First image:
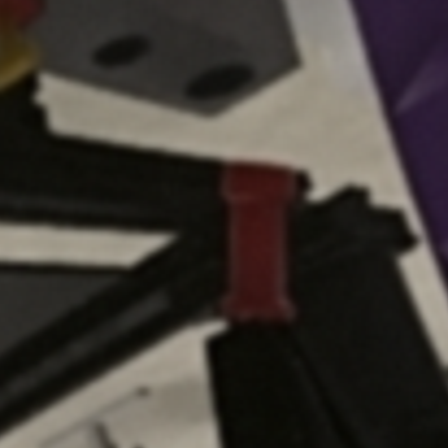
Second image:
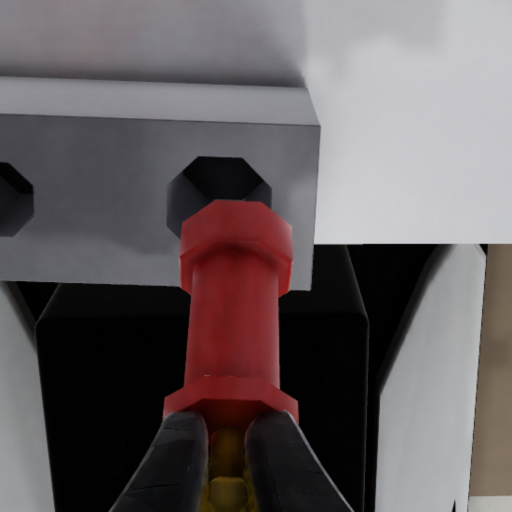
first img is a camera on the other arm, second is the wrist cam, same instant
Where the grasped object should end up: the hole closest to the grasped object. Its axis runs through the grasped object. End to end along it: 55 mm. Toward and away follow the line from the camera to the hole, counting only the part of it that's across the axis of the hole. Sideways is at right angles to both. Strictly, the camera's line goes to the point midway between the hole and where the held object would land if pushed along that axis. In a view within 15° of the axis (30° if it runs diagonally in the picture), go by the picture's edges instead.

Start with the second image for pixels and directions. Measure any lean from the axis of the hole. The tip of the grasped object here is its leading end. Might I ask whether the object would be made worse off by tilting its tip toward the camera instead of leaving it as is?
Yes

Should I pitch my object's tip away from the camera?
Yes.

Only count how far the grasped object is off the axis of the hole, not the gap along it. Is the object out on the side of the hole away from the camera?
No

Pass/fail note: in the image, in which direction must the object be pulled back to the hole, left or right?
Left

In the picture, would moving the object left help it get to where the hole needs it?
Yes
